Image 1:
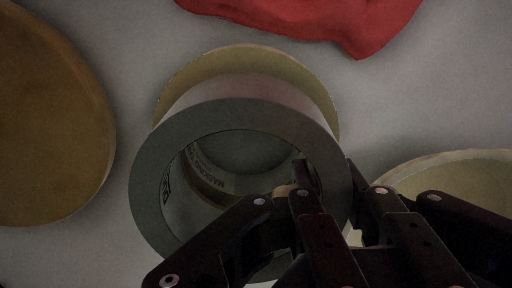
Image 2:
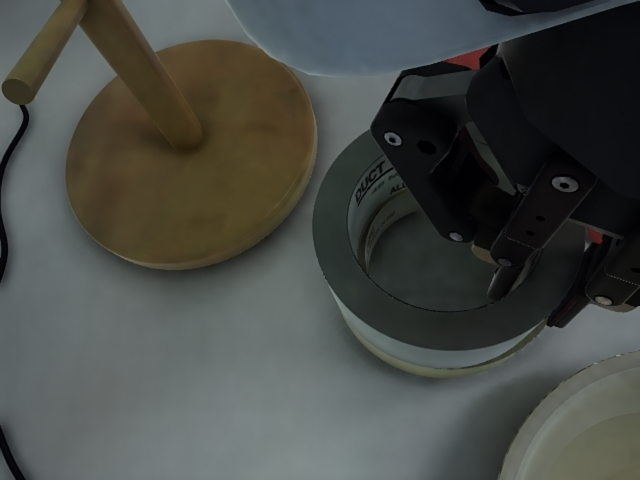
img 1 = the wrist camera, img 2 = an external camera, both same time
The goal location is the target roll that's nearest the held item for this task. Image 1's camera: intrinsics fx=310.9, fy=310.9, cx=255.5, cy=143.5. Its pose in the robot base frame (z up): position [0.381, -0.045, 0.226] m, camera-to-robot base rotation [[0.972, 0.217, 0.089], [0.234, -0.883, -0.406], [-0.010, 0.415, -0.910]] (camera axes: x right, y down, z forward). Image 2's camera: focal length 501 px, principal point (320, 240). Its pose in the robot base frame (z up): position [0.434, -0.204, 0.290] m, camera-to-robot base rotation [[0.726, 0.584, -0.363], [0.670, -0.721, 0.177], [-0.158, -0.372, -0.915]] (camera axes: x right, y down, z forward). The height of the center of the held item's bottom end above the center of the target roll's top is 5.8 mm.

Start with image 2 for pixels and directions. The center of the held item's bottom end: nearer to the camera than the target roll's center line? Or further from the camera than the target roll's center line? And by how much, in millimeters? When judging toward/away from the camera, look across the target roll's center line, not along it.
nearer, 6.4 mm
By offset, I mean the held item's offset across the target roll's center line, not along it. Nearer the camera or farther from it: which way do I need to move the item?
Farther from it.
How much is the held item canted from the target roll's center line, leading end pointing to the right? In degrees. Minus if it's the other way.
-1
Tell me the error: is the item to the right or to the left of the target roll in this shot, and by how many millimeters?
To the left, 2.0 millimeters
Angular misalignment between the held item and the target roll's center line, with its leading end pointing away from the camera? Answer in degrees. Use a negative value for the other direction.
0
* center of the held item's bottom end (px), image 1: (245, 158)
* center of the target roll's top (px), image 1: (245, 143)
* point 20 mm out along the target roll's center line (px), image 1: (244, 159)
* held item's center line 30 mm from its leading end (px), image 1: (243, 184)
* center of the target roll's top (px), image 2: (442, 250)
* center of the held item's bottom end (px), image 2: (436, 257)
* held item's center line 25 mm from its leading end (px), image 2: (440, 238)
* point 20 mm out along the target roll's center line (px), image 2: (445, 235)
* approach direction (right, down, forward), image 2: [0.16, 0.37, 0.91]
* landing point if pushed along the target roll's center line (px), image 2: (436, 262)
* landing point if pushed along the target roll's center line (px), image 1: (245, 153)
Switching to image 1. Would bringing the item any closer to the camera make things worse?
No
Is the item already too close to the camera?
No
